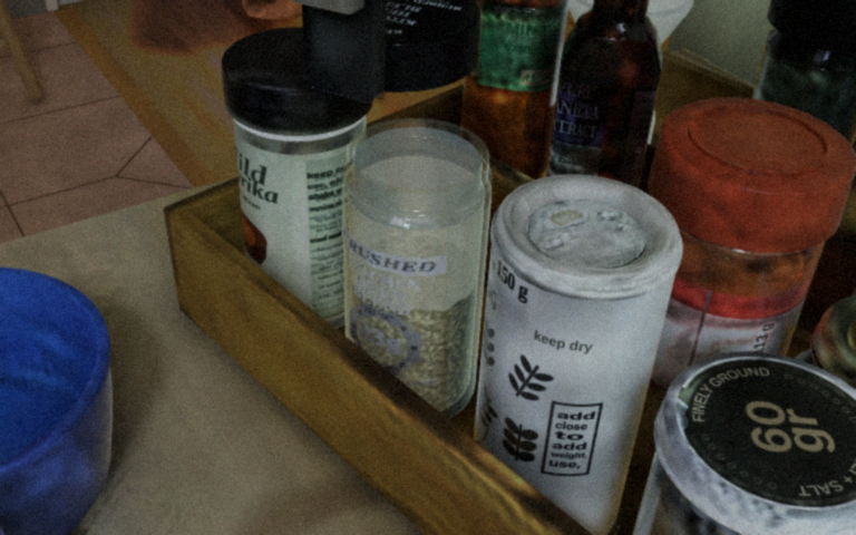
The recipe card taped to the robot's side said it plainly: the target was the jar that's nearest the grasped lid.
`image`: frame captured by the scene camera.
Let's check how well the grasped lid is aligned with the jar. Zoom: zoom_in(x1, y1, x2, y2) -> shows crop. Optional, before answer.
zoom_in(160, 0, 520, 360)
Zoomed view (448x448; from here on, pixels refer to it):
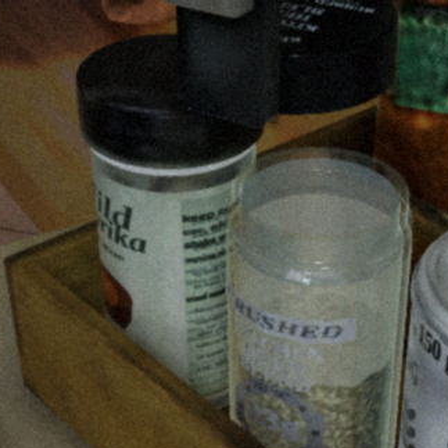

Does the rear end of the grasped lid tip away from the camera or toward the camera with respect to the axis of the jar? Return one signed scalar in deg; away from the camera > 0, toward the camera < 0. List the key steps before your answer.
If it were straight, the grasped lid would be seen about 65° from end-on
It's seen about 65° from end-on
Its rear end leans 65 - 65 = 0°
Answer: 0

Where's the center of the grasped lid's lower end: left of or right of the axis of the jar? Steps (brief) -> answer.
Leading end at (291, 66), jar at (320, 190)
Gap along the axis ≈ 30.7 mm
Pushed straight on, it lands at (289, 180)
Its miss has a component of 30.8 px left
Scale that way ≈ 4.05 px/mm
Offset = 30.8 / 4.05 = 7.6 mm
Answer: Left

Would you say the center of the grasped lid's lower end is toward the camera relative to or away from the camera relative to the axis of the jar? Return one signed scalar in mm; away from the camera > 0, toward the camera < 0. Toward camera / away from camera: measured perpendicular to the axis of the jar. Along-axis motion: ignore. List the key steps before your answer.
Leading end at (291, 66), jar at (320, 190)
Gap along the axis ≈ 30.7 mm
Pushed straight on, it lands at (289, 180)
Its miss has a component of 9.4 px away from the camera
Scale that way ≈ 2.09 px/mm
Offset = 9.4 / 2.09 = 4.5 mm
Answer: 4.5
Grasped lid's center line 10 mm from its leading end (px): (291, 25)
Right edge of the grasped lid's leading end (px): (396, 69)
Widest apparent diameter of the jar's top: 178 px
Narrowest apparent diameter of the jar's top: 92 px
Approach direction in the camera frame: [-0.03, 0.79, 0.61]
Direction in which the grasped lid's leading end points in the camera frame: [-0.04, 0.79, 0.61]
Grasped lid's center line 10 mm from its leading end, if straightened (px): (291, 25)
